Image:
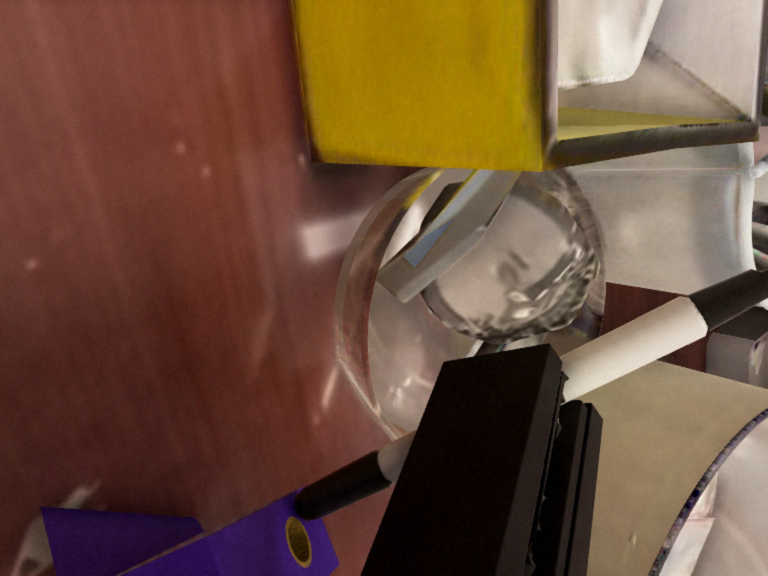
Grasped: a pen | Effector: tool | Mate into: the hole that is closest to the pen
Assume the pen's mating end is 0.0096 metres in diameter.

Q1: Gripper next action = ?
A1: Tilt the pen's tail end 10° away from the viewer, pivoting on its leading end. Shift the pen 7.5 mm toward the bottom of the picture and 4.6 mm toward the viewer. Then slide it straight in.
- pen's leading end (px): (301, 508)
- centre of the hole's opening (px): (298, 541)
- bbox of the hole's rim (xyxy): [288, 521, 309, 562]
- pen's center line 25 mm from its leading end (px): (376, 471)
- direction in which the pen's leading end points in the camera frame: [-0.82, 0.49, 0.30]
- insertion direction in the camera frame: [-0.88, 0.44, 0.15]
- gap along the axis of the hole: 1.6 mm
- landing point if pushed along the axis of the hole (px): (296, 510)
